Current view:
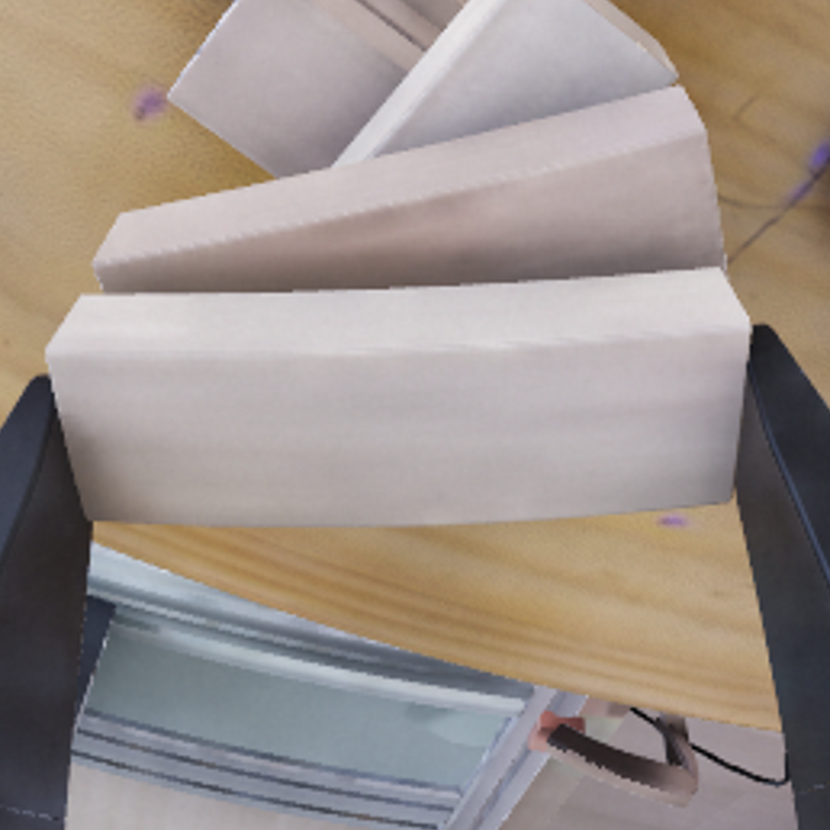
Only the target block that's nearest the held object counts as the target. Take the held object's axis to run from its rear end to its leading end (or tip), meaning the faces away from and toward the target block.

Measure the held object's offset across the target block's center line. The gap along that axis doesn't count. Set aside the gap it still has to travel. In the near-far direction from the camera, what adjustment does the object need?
Move it nearer the camera.
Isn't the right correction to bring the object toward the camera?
Yes
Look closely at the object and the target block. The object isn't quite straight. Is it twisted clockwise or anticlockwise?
clockwise
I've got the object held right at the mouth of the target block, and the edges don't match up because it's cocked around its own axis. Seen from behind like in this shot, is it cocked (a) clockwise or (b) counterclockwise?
a
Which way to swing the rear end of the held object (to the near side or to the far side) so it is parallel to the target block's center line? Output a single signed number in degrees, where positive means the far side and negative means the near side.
4.5
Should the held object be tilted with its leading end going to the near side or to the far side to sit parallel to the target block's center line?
near side
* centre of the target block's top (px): [410, 291]
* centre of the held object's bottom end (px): [402, 375]
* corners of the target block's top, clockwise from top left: [86, 261], [707, 123], [734, 306], [156, 419]
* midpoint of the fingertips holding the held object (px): [382, 380]
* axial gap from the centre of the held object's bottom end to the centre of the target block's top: 5.1 mm
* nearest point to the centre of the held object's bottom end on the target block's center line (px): [408, 314]
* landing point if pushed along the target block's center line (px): [403, 351]
